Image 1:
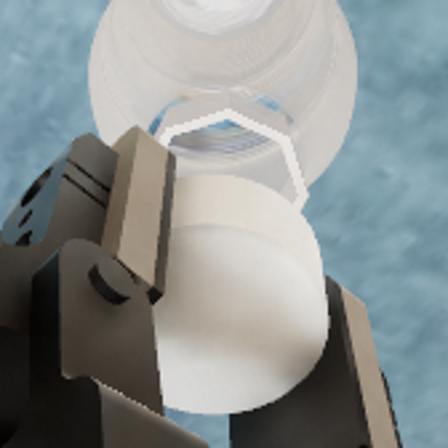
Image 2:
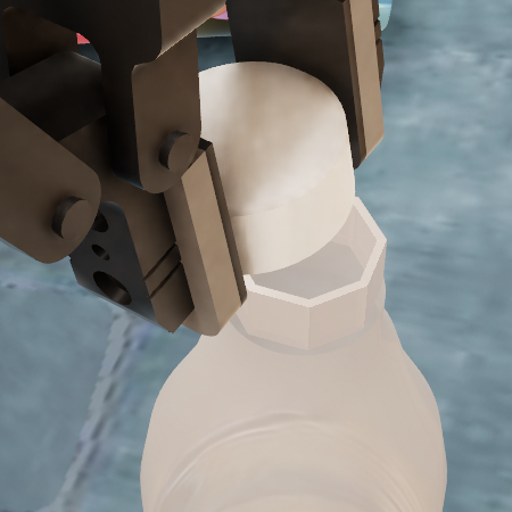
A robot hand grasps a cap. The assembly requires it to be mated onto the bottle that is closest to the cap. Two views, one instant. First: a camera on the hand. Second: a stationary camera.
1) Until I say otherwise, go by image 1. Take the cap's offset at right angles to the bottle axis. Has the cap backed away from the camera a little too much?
Yes
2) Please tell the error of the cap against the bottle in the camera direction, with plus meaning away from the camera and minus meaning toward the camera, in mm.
+8 mm
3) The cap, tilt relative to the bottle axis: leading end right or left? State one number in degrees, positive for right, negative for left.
1
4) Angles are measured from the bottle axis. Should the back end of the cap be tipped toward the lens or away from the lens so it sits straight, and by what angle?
Toward the lens, 8°
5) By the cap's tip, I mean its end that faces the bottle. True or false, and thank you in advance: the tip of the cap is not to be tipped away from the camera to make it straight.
False
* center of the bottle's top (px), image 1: (222, 190)
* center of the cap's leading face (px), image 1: (211, 268)
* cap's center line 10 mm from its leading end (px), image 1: (210, 310)
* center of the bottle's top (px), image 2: (305, 242)
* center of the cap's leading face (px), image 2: (253, 194)
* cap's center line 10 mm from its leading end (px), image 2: (244, 149)
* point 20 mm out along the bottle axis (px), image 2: (309, 154)
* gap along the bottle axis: 10 mm
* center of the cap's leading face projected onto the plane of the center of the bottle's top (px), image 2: (252, 239)
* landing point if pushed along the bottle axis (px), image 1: (211, 238)
